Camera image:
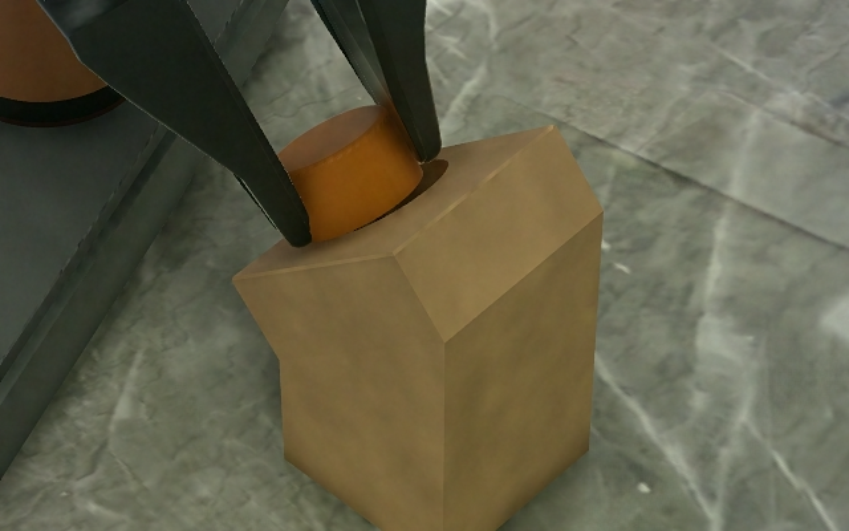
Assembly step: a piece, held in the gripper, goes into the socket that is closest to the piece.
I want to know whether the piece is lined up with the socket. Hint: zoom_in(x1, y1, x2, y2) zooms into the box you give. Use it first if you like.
zoom_in(270, 90, 580, 400)
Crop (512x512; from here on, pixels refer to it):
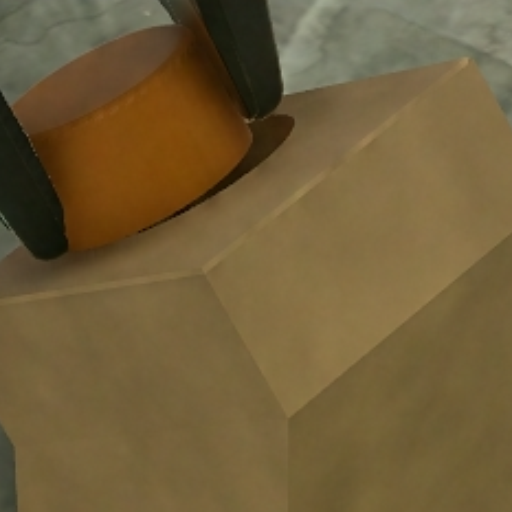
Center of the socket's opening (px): (190, 178)
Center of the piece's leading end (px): (150, 187)
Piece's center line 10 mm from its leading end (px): (111, 118)
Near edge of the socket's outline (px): (204, 201)
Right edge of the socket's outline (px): (293, 118)
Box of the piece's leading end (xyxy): [48, 124, 252, 250]
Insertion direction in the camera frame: [0.49, 0.84, 0.25]
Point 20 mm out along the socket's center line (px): (109, 39)
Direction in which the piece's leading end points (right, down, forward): [0.46, 0.83, 0.32]
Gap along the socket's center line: 1.6 mm
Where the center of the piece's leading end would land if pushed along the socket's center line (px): (156, 198)
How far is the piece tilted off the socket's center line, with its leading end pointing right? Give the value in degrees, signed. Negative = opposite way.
-0.9
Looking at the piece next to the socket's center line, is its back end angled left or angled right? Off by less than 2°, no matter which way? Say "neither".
neither
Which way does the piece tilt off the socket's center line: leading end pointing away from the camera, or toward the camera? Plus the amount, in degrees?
4.3° away
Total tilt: 4.4°
